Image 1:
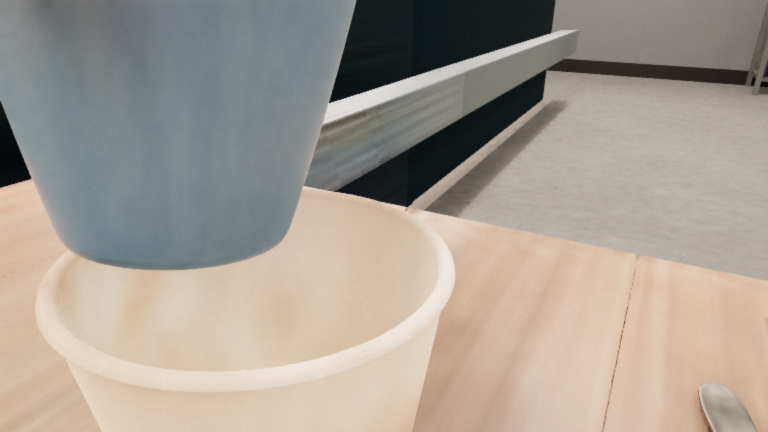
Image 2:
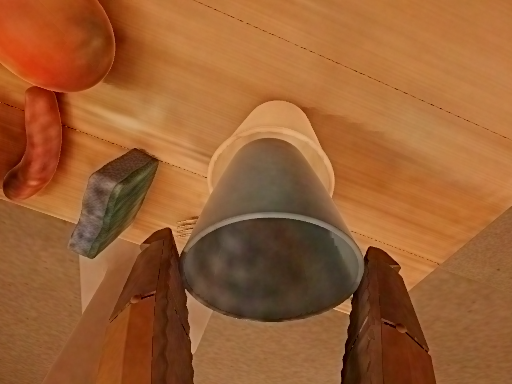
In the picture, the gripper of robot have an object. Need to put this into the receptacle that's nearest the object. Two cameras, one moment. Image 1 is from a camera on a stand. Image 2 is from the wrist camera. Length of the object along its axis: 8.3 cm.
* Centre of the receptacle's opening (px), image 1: [259, 252]
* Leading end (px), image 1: [181, 231]
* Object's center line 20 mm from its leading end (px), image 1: [179, 145]
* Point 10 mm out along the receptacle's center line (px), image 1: [255, 212]
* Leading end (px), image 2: [268, 168]
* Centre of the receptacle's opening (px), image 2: [269, 187]
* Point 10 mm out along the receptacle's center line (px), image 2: [268, 196]
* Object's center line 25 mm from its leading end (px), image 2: [268, 193]
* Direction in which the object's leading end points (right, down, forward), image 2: [0.02, -0.65, 0.76]
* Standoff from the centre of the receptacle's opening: 4.4 mm
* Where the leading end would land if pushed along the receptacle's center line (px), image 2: [268, 165]
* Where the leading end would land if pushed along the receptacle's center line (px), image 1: [183, 248]
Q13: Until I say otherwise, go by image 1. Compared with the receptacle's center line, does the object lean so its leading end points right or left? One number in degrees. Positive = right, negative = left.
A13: -6
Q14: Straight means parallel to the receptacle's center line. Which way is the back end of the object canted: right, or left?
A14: It's canted right.
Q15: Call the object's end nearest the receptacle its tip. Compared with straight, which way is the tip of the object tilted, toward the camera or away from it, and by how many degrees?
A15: Toward the camera, 3°
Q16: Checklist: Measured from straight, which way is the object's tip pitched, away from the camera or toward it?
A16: The tip is pitched 3° toward the camera.
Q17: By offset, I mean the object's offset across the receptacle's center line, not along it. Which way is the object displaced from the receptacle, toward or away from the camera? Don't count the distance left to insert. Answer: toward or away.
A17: away
